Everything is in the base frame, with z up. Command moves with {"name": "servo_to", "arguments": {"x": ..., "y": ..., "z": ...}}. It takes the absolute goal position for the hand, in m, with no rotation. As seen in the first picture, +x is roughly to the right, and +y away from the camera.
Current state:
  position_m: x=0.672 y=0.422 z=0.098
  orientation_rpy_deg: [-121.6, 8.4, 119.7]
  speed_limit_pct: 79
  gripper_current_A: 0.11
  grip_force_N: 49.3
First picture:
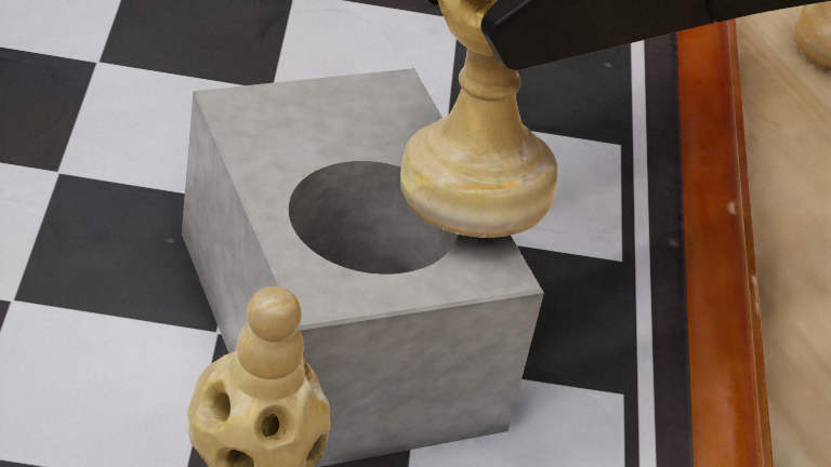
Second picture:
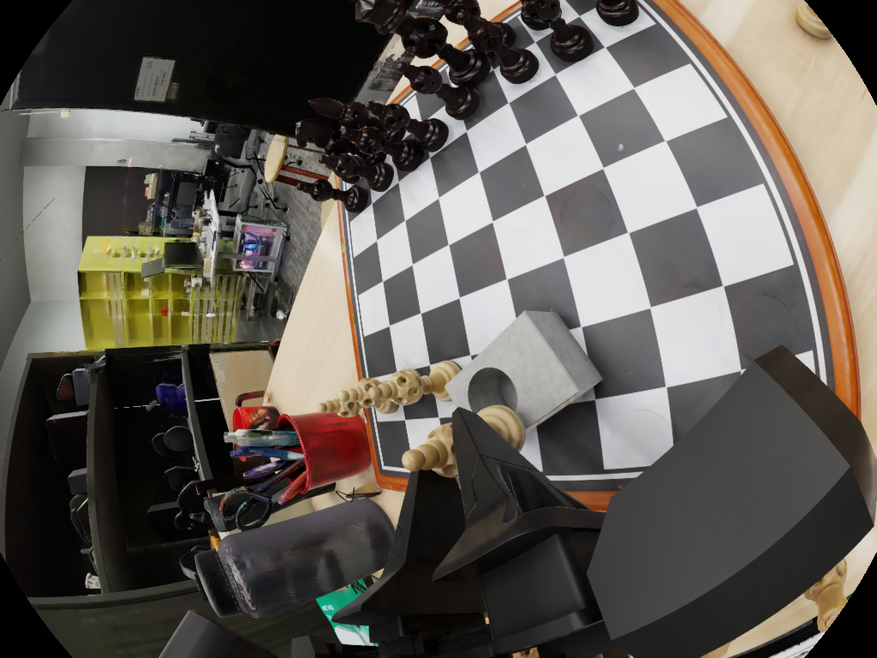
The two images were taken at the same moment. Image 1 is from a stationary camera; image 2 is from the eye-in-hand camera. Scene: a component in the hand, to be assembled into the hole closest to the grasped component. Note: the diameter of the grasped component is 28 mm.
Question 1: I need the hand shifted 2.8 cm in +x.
{"name": "servo_to", "arguments": {"x": 0.700, "y": 0.422, "z": 0.098}}
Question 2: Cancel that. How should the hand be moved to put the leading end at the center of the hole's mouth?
{"name": "servo_to", "arguments": {"x": 0.654, "y": 0.418, "z": 0.094}}
